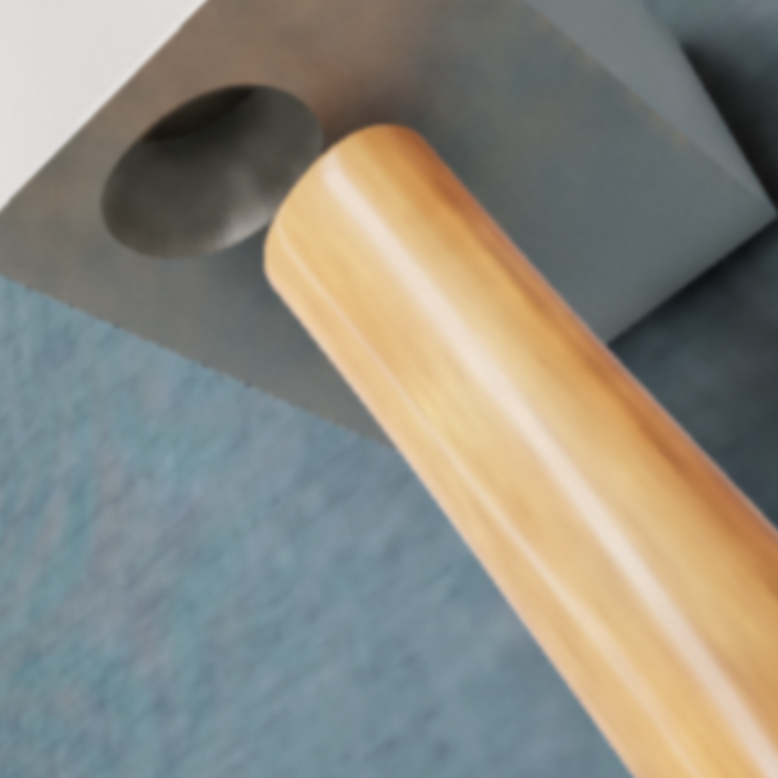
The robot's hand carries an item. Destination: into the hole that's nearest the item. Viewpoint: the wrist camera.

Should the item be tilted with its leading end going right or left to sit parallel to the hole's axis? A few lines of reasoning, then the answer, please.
Leading end at (343, 207)
50 mm back along its center line: (539, 438)
If it were straight, that would be at (440, 508)
The difference has a component of 112.0 px right
At about 8.77 px/mm, that's 112.0 / 8.77 = 12.8 mm
Its rear end leans asin(12.8 / 50) = 15° that way, so its leading end points left
So: right

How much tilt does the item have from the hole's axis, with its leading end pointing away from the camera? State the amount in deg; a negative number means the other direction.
6

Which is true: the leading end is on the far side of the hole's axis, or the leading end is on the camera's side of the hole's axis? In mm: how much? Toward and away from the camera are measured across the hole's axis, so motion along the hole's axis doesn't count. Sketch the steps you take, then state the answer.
Leading end at (343, 207), hole at (212, 176)
Gap along the axis ≈ 10.0 mm
Pushed straight in, it lands at (327, 158)
Its miss has a component of 12.6 px away from the camera
Scale that way ≈ 5.3 px/mm
Offset = 12.6 / 5.3 = 2.4 mm
So: far side, 2.4 mm
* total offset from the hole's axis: 16.1 mm
